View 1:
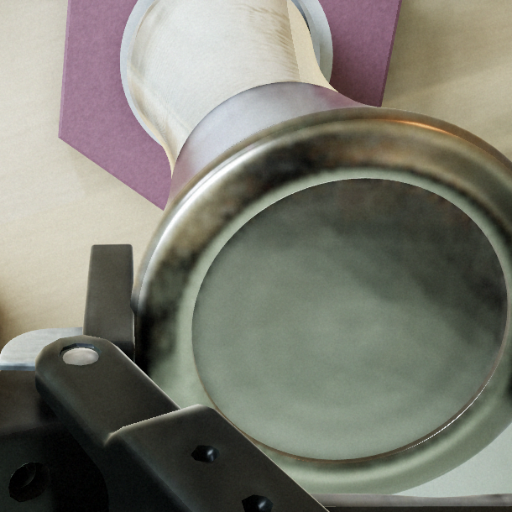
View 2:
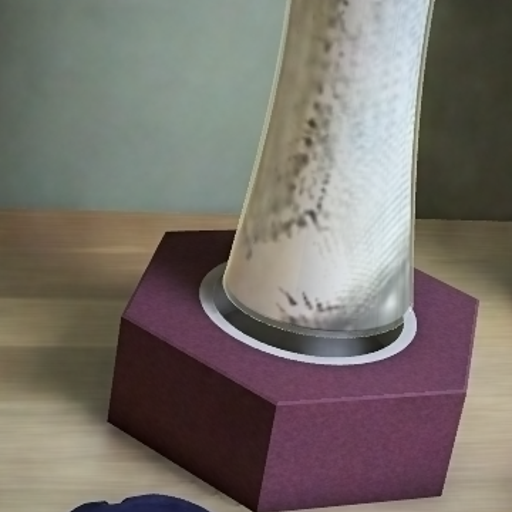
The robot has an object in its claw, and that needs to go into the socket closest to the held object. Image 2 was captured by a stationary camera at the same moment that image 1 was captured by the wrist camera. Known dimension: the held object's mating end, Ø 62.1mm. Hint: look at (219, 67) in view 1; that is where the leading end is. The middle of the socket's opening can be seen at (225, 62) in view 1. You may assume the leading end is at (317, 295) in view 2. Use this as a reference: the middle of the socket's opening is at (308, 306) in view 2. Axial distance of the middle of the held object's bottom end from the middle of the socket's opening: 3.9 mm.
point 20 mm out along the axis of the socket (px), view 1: (230, 71)
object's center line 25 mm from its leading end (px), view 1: (227, 84)
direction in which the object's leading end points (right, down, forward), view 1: [0.00, -0.40, 0.92]
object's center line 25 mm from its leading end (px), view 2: (328, 224)
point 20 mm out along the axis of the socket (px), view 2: (319, 251)
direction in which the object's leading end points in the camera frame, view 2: [-0.13, 0.89, 0.43]
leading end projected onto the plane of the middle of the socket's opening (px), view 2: (315, 305)
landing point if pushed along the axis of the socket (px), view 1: (219, 65)
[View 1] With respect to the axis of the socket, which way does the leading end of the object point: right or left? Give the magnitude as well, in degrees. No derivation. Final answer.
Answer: 2 degrees left
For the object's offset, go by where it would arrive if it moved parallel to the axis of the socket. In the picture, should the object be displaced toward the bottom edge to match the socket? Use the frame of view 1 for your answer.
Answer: No
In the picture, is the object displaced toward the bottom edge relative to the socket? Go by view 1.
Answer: Yes
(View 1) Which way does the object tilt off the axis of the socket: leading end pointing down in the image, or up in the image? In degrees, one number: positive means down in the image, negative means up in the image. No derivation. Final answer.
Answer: -3
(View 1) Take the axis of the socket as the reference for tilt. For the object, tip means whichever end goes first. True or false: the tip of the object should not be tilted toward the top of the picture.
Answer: True
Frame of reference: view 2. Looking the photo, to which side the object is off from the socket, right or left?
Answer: Right
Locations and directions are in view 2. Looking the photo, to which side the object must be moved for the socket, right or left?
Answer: Left
